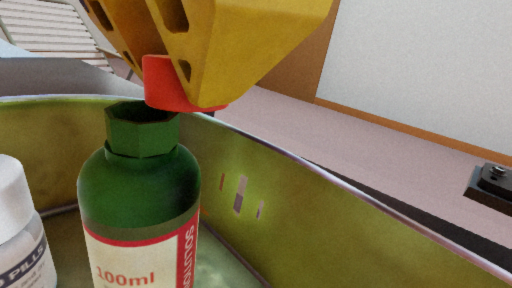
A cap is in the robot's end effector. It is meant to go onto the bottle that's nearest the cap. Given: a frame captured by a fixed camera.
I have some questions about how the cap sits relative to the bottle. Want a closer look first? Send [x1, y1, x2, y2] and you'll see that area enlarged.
[80, 10, 310, 240]
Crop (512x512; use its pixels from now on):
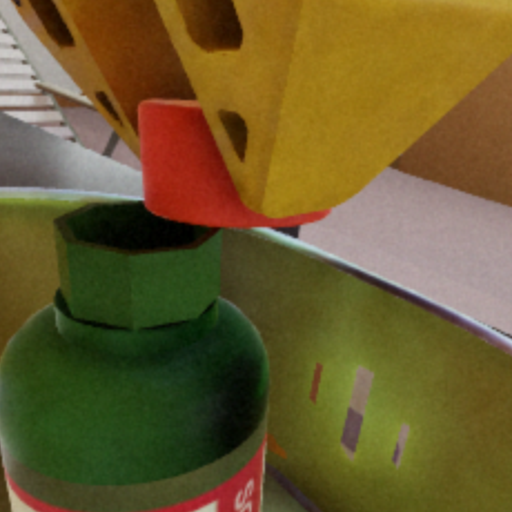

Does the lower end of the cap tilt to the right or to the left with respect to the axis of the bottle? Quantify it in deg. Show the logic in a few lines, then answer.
Lower end at x=241, y=207
10 mm back along its center line: x=241, y=140
If it were straight, that would be at x=244, y=141
The difference has a component of 2.7 px to the left
At about 7.09 px/mm, that's 2.7 / 7.09 = 0.4 mm
Its rear end leans asin(0.4 / 10) = 2° that way, so its lower end points to the right
Final answer: 2 degrees right

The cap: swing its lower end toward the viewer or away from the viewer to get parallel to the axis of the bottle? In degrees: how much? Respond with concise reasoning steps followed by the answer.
Lower end at x=241, y=207
10 mm back along its center line: x=241, y=140
If it were straight, that would be at x=244, y=141
The difference has a component of 1.9 px away from the viewer
At about 1.6 px/mm, that's 1.9 / 1.6 = 1.2 mm
Its rear end leans asin(1.2 / 10) = 7° that way, so its lower end points toward the viewer
Final answer: 7 degrees away

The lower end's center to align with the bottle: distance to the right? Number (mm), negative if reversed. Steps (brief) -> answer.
Lower end at x=241, y=207, bottle at x=141, y=224
Gap along the axis ≈ 2.6 mm
Pushed straight on, it lands at x=241, y=223
Its miss has a component of 99.8 px to the right
Scale that way ≈ 7.11 px/mm
Offset = 99.8 / 7.11 = 14.0 mm
Final answer: -14.0

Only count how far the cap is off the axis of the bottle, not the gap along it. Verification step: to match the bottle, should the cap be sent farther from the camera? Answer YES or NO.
NO

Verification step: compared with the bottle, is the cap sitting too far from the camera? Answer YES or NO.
YES

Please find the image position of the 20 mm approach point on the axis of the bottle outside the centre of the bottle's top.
x=135, y=76

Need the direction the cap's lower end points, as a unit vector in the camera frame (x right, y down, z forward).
[-0.08, 0.94, 0.34]

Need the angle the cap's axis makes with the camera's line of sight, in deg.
78
